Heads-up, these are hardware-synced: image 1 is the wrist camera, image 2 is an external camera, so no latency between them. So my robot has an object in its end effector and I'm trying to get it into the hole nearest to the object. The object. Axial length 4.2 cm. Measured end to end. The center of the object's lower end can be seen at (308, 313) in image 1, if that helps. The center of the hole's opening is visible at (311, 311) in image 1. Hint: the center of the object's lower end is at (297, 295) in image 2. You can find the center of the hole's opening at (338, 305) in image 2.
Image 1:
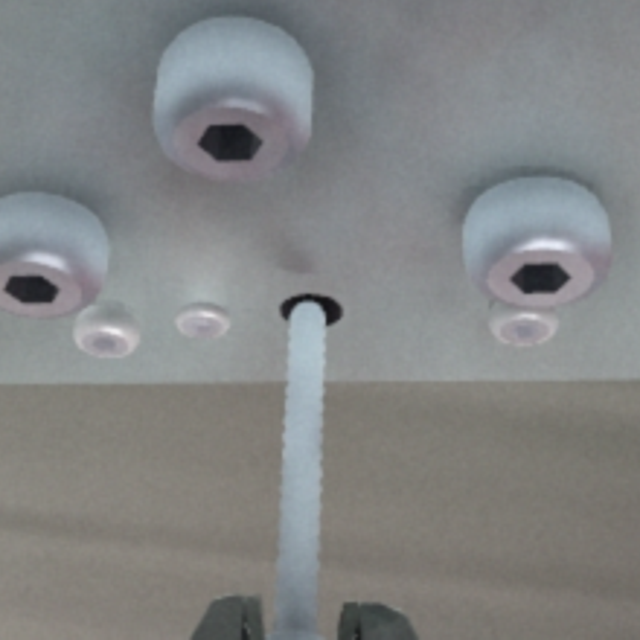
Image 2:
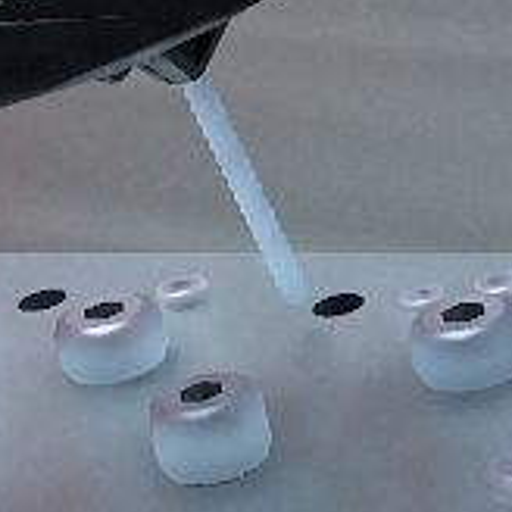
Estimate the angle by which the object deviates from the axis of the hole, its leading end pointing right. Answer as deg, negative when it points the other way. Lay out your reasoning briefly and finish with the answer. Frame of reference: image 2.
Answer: Leading end at (297, 295)
30 mm back along its center line: (200, 93)
If it were straight, that would be at (242, 47)
The difference has a component of 49.4 px left
At about 9.33 px/mm, that's 49.4 / 9.33 = 5.3 mm
Its back end leans asin(5.3 / 30) = 10° that way, so its leading end points right
Answer: 10
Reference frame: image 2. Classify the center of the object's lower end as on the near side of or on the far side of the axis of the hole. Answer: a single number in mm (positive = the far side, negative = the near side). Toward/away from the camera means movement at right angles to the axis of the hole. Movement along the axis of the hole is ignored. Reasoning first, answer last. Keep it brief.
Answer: Image 2: leading end at (297, 295), hole at (338, 305)
Image 1: leading end at (308, 313), hole at (311, 311)
Let g be the gap along the axis, d the offset away from image 2's camera, and s the offset to the right in image 2
s ≈ -4.2 mm
In image 2 it looks 2.0 mm out along the axis: 0.92 g + 0.4 d = 2.0
In image 1 it looks -0.3 mm across the axis (right is positive): 0.58 d - 0.81 s = -0.3
Solving: g = 4.9 mm, d = -6.4 mm
Answer: -6.4
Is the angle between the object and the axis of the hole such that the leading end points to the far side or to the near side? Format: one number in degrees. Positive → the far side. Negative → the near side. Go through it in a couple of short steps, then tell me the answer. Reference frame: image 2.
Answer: If it were straight, the object would be seen about 67° from end-on
It's seen about 53° from end-on
Its back end leans 67 - 53 = 14° to the near side, so its leading end points to the far side
Answer: 14
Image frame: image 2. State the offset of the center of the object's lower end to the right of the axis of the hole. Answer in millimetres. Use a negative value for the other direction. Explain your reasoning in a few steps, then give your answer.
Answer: Leading end at (297, 295), hole at (338, 305)
Gap along the axis ≈ 5.0 mm
Pushed straight in, it lands at (306, 335)
Its miss has a component of 37.3 px left
Scale that way ≈ 8.81 px/mm
Offset = 37.3 / 8.81 = 4.2 mm
Answer: -4.2
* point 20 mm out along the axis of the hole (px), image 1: (305, 504)
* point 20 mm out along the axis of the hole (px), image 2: (303, 145)
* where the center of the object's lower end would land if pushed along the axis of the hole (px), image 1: (309, 267)
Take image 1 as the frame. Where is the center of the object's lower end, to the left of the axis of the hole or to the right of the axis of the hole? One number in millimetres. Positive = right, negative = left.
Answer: -0.3
